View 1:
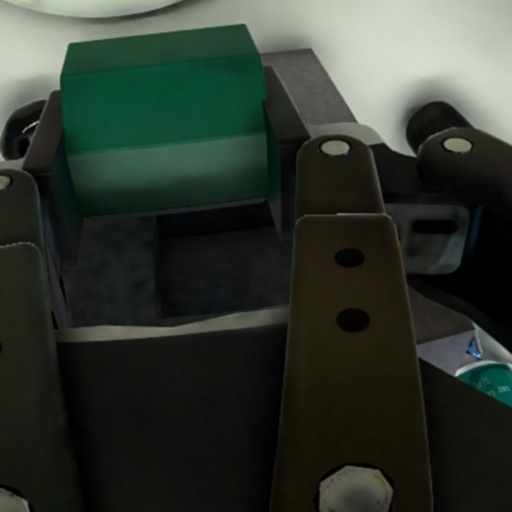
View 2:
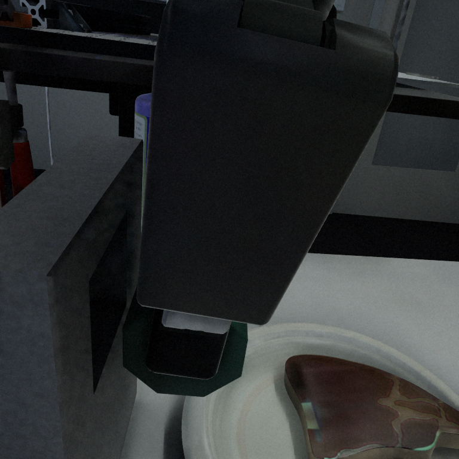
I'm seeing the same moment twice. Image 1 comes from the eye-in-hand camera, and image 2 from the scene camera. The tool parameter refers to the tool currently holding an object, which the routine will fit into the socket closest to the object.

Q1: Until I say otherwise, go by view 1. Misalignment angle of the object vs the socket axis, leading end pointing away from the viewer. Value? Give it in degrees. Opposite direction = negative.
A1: +1
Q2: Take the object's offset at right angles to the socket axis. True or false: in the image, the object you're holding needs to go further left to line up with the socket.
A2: False
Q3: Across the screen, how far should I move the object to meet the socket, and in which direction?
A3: 15 mm to the right
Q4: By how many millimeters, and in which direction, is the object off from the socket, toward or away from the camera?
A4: 15 mm away from the camera
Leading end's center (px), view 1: [175, 191]
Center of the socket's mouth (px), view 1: [244, 242]
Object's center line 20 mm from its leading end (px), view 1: [166, 122]
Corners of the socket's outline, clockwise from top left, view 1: [152, 197], [312, 178], [356, 292], [155, 319]
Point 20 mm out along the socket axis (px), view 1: [242, 171]
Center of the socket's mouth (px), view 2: [111, 295]
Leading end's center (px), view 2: [135, 307]
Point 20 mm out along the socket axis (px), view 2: [177, 302]
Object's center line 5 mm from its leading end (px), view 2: [149, 308]
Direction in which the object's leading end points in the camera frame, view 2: [-0.99, -0.10, -0.05]
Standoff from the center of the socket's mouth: 4 mm
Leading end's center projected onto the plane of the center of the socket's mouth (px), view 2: [122, 306]
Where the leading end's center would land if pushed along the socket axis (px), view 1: [176, 205]
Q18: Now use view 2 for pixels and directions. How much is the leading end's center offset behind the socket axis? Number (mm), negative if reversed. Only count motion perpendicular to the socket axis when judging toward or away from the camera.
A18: +21
